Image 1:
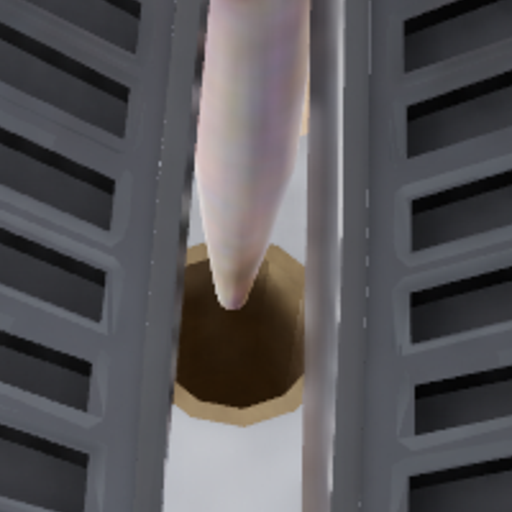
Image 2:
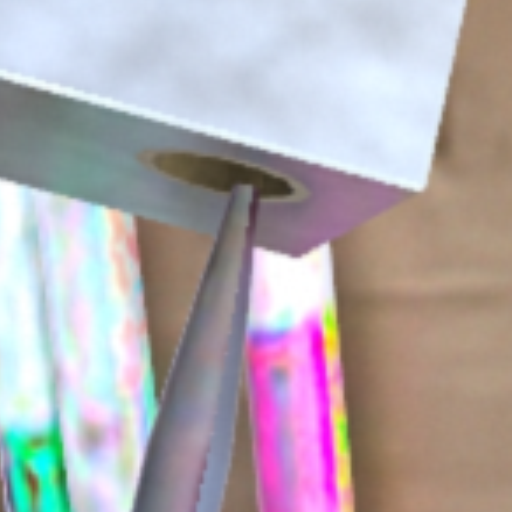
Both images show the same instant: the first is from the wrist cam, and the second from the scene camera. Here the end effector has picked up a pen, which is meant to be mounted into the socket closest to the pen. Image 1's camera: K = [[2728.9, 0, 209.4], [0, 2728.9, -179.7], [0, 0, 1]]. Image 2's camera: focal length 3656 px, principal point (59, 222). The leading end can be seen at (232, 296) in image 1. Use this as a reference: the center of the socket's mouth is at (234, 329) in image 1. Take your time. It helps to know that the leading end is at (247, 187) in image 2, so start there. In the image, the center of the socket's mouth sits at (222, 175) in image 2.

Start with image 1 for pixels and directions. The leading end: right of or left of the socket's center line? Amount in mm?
Left, 0.5 mm
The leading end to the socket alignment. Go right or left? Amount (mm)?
Right, 0.5 mm
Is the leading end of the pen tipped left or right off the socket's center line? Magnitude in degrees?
Right, 1°
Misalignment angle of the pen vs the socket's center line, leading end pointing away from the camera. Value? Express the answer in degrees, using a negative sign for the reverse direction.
0
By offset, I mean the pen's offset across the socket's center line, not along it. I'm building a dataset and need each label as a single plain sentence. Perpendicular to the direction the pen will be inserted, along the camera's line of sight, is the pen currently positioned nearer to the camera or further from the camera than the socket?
It is positioned further from the camera.
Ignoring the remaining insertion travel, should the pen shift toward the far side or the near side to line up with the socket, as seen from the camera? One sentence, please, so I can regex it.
It should shift toward the near side.
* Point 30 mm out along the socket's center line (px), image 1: (260, 122)
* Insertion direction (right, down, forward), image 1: [-0.05, 0.58, 0.82]
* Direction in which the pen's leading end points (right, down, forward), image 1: [-0.03, 0.57, 0.82]
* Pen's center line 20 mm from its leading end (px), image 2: (193, 425)
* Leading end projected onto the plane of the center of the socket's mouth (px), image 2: (247, 184)
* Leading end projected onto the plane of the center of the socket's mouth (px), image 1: (231, 298)
